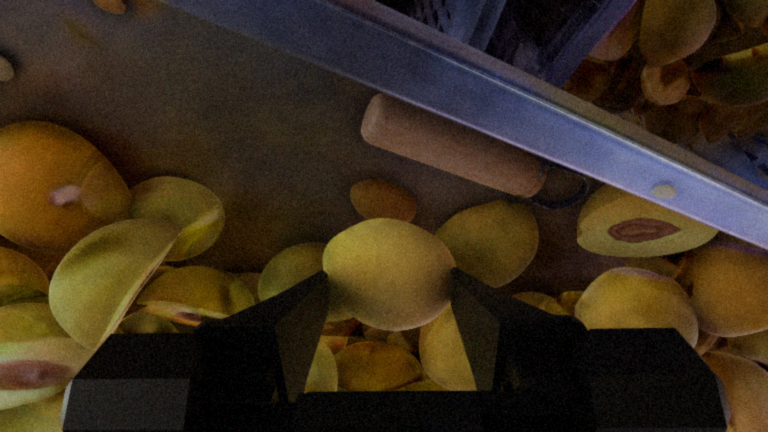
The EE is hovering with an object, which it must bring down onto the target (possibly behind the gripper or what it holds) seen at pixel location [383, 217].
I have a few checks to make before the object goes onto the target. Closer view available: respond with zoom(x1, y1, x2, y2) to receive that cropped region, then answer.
zoom(290, 200, 490, 400)
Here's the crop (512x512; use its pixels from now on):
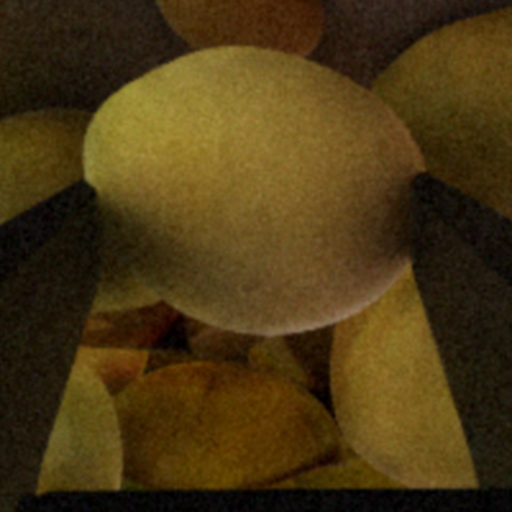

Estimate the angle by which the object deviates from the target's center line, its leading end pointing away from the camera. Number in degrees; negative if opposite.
10.7

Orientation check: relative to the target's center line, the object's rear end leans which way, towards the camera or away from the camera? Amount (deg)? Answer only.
Towards, 10.7 degrees

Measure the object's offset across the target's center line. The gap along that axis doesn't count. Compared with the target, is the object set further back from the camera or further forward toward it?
Further back

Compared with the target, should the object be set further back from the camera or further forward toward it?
Further forward

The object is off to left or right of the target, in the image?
Right

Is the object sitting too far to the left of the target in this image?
No

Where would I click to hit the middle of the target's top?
(239, 44)

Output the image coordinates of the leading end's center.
(257, 179)

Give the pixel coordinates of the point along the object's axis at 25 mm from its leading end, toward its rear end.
(260, 273)

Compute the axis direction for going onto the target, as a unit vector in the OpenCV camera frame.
[-0.02, -0.71, 0.71]

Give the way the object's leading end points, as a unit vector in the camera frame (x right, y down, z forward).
[-0.01, -0.57, 0.82]

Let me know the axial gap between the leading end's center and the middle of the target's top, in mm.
32 mm

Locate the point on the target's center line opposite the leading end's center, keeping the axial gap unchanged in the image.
(243, 162)

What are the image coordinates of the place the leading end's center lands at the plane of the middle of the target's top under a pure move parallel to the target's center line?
(252, 61)
